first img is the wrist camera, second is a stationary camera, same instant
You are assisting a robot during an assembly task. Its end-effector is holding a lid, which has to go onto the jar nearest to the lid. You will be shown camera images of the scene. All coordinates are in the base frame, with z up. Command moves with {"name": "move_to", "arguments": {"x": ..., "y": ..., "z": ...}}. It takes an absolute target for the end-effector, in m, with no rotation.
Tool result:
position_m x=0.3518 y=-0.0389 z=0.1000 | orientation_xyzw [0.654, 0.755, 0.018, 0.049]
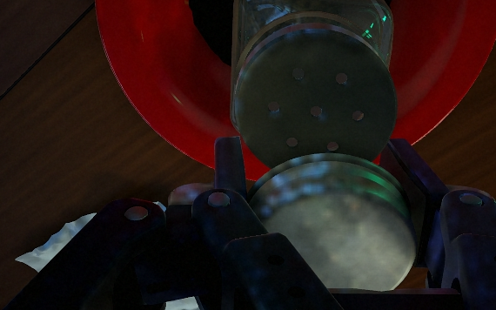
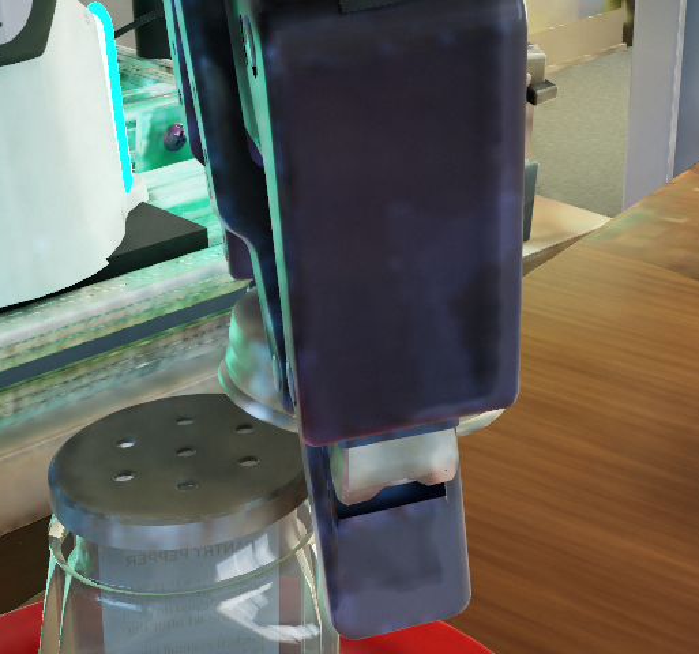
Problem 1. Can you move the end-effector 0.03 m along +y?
{"name": "move_to", "arguments": {"x": 0.3518, "y": -0.0089, "z": 0.1000}}
